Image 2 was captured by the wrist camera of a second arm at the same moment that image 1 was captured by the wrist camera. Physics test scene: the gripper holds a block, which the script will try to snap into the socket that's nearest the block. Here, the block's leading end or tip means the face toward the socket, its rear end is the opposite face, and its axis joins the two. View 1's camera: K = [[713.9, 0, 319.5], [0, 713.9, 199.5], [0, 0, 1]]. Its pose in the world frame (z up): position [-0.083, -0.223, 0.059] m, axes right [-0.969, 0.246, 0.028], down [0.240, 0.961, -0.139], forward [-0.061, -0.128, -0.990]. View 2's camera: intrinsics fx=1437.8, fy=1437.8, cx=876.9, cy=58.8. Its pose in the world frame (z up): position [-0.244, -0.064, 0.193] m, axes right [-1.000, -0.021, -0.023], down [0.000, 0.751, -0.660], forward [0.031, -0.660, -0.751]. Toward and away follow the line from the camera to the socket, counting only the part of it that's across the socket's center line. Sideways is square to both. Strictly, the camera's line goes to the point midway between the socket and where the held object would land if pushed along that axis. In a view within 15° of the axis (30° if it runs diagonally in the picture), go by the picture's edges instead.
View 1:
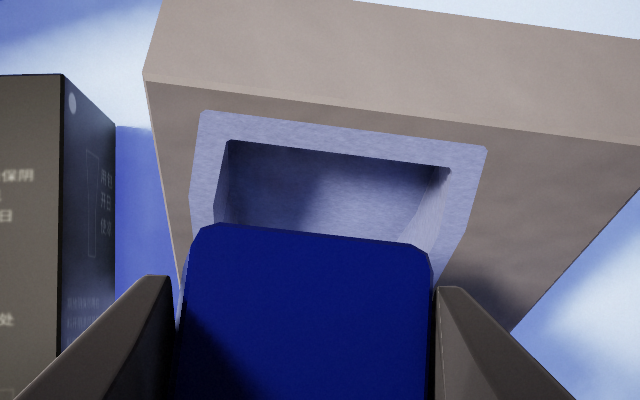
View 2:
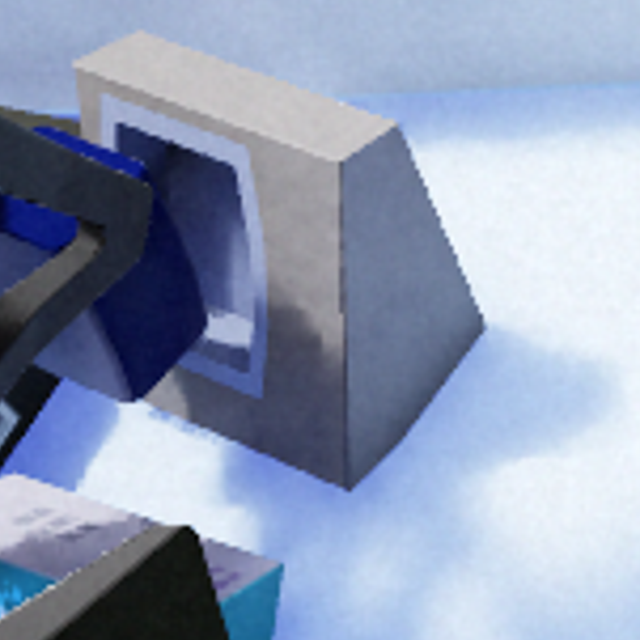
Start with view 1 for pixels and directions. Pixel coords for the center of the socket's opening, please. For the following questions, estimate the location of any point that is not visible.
(320,246)
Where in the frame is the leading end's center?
(298,267)
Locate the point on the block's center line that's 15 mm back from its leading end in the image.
(288,374)
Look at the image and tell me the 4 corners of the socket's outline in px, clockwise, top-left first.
(208,136), (470,170), (395,320), (218,299)
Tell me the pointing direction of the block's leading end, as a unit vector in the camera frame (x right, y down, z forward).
[0.09, -0.96, 0.26]
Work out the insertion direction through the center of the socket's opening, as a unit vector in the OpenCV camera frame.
[0.09, -0.85, 0.52]
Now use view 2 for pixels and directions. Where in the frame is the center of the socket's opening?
(183,251)
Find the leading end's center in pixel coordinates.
(131,225)
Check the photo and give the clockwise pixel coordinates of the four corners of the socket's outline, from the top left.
(106,117), (245,169), (257,378), (128,325)
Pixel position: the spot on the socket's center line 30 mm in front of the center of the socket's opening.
(65,328)
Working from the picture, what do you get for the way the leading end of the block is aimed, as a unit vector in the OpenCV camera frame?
[0.36, -0.62, 0.70]
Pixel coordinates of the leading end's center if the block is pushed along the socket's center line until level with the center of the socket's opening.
(167,204)
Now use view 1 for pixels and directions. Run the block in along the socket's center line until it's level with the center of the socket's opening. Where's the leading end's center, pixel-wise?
(305,211)
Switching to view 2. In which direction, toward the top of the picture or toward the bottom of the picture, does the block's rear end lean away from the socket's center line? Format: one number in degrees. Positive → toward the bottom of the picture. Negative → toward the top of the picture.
13
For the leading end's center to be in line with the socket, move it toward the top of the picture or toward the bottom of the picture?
Down
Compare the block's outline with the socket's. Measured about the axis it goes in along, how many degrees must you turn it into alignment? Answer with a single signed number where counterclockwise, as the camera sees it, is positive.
+2 degrees
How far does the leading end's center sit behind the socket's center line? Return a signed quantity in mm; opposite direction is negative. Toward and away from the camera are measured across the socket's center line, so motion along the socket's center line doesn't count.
-5.0
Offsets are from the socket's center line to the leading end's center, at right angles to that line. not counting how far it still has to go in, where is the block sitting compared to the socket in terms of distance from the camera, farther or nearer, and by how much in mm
nearer, 5.0 mm
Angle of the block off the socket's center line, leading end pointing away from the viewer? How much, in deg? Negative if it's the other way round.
-11
